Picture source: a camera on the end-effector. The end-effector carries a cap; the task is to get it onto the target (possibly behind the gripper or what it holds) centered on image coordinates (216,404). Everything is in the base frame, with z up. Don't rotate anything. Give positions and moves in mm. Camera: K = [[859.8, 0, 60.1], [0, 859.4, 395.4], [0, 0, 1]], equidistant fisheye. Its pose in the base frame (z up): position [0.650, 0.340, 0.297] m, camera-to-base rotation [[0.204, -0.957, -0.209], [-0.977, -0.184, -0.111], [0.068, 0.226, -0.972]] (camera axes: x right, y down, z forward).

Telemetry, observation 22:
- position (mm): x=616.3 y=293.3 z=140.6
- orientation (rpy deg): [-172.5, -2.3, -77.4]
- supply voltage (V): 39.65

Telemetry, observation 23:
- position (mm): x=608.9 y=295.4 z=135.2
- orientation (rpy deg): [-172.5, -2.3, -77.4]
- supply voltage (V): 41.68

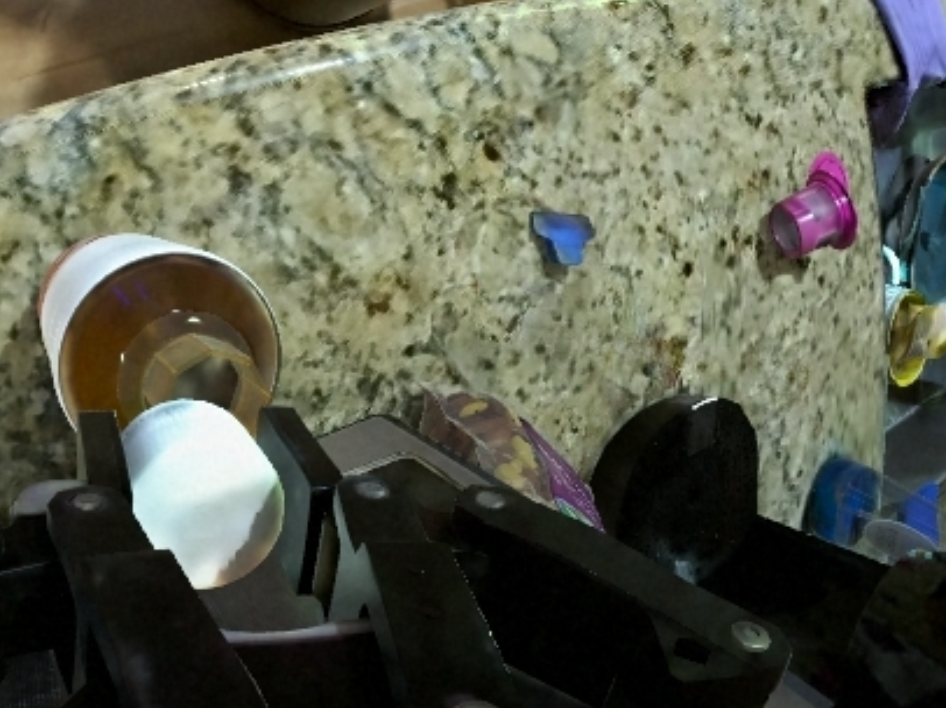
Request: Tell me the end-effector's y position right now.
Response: 295.4
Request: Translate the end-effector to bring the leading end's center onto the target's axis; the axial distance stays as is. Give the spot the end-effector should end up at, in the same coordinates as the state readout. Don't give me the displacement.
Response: x=620.8 y=287.6 z=135.2
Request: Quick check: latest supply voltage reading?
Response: 41.68 V
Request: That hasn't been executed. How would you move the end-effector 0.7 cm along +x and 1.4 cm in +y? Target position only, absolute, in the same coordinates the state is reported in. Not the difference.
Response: x=615.9 y=309.4 z=135.2
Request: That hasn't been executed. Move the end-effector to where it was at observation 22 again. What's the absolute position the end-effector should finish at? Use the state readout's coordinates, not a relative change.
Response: x=616.3 y=293.3 z=140.6
